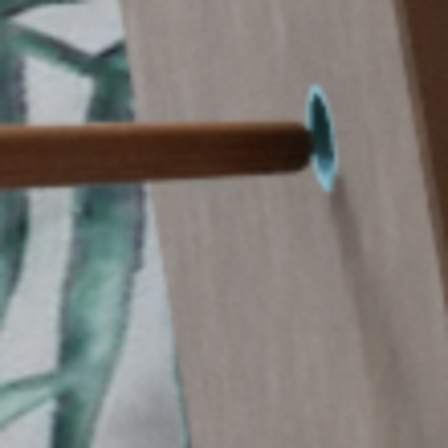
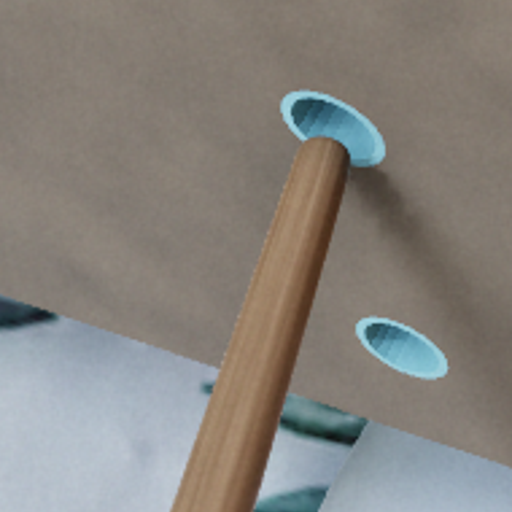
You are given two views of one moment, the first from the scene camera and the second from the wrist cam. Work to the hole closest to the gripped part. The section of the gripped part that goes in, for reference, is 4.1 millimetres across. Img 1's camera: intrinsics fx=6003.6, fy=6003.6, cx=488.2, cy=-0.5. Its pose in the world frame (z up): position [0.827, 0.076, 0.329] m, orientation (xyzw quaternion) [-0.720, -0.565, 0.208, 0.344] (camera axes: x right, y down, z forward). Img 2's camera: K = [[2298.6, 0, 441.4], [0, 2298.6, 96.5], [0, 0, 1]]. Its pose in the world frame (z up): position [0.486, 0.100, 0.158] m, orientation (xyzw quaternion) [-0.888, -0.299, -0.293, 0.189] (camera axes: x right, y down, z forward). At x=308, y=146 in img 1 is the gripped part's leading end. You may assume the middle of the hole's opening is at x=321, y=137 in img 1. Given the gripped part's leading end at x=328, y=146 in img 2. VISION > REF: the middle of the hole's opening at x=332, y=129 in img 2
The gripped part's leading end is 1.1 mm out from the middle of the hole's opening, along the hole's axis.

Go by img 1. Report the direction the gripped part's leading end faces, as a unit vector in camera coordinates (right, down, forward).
[0.89, -0.02, 0.46]
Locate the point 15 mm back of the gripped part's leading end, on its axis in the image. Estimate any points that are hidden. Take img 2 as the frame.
x=268, y=335
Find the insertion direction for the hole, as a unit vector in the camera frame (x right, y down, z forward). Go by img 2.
[0.42, -0.75, 0.51]
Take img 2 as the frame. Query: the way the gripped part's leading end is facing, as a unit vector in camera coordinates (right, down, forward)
[0.21, -0.75, 0.62]
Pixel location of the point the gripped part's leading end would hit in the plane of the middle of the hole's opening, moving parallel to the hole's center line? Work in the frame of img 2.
x=335, y=133
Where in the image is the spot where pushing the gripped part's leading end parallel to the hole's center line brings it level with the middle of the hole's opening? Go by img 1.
x=323, y=144
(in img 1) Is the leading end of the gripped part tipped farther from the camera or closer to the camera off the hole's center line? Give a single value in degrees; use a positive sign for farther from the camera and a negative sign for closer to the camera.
13
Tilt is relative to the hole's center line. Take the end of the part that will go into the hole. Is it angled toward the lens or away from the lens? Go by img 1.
Away from the lens
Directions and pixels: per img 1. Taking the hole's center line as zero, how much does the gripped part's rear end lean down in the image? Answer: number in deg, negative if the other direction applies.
-5
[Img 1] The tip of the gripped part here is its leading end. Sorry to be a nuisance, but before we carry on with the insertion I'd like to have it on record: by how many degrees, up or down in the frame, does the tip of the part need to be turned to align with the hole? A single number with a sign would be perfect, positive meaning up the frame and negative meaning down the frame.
+5°
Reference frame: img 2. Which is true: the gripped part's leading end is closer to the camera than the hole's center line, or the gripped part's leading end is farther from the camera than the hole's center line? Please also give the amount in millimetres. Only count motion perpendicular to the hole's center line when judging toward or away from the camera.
0 mm
